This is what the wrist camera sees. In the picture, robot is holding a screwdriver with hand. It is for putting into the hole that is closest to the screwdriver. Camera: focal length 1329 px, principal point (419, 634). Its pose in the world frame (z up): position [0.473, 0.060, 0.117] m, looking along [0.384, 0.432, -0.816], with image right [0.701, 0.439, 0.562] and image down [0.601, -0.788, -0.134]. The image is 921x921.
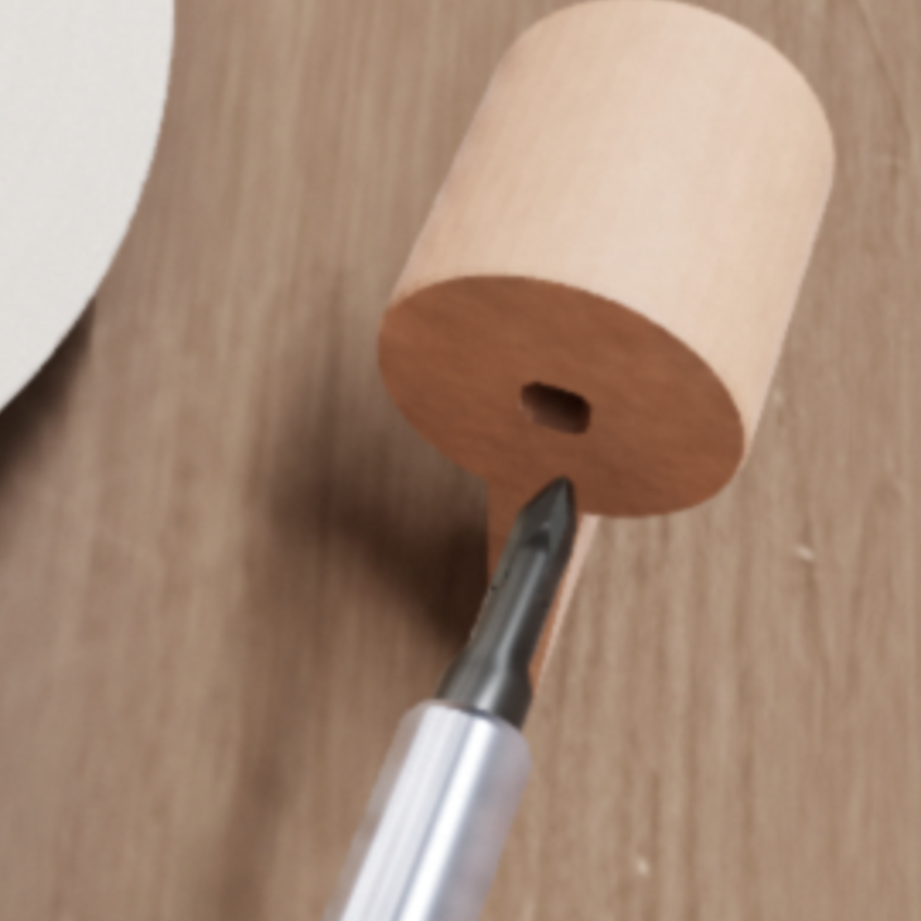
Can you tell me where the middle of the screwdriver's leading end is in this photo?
(564, 481)
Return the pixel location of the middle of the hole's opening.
(554, 409)
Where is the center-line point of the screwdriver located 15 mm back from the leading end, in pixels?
(491, 673)
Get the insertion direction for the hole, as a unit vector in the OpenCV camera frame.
[0.34, -0.86, 0.38]
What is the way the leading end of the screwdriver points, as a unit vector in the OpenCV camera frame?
[0.35, -0.84, 0.41]
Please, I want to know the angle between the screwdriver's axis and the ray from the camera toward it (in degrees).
57.3
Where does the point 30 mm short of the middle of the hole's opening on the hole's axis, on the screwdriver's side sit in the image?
(408, 790)
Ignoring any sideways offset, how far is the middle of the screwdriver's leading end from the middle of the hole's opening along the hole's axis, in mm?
7.1 mm
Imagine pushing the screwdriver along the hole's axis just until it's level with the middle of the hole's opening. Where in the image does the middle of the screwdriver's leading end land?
(595, 397)
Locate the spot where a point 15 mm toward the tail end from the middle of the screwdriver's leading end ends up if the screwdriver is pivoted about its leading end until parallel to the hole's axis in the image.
(491, 676)
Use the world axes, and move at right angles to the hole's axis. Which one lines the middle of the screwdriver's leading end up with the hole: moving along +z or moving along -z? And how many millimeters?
3.9 mm -z
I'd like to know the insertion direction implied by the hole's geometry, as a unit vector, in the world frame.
[-0.13, 0.99, 0.00]
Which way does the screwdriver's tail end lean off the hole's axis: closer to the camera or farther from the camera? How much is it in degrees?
2.1 degrees closer
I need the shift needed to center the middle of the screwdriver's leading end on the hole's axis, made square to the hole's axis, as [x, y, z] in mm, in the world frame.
[-0.4, -0.1, -3.9]
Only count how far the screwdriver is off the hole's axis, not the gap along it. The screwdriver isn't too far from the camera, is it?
No, it isn't.
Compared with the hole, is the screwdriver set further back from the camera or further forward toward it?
Further forward
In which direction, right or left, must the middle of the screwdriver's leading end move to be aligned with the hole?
Left
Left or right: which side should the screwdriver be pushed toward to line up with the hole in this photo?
left
